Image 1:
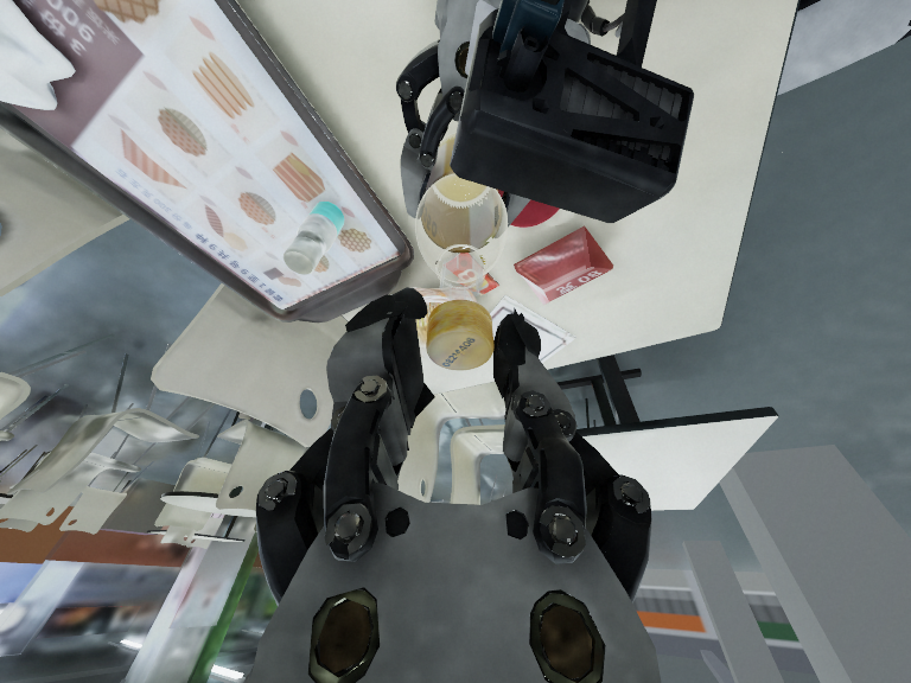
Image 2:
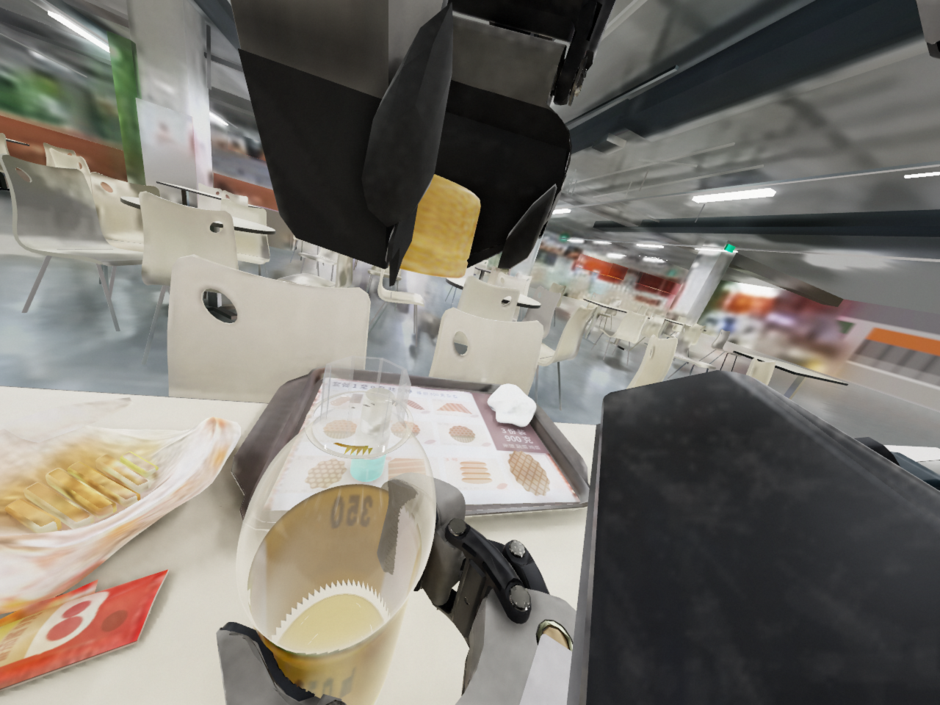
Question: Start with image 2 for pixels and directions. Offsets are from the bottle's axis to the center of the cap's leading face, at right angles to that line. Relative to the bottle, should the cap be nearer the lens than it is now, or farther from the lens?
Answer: Farther
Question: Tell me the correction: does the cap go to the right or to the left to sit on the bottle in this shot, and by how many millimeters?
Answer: To the left, 4.1 millimeters
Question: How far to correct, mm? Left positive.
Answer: 4.1 mm
